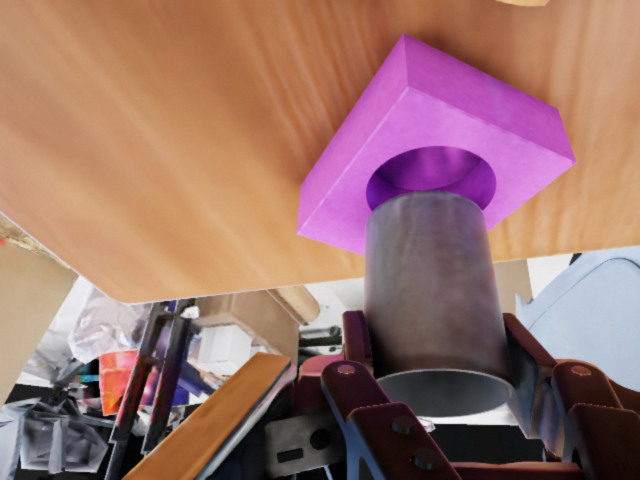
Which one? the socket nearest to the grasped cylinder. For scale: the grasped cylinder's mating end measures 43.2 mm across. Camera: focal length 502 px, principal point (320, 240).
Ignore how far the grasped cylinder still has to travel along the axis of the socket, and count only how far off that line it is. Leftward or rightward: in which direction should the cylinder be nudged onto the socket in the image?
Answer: Rightward

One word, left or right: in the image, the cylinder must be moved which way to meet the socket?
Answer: right

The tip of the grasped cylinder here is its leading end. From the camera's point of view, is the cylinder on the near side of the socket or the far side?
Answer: The far side.

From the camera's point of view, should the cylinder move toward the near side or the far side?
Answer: Toward the near side.
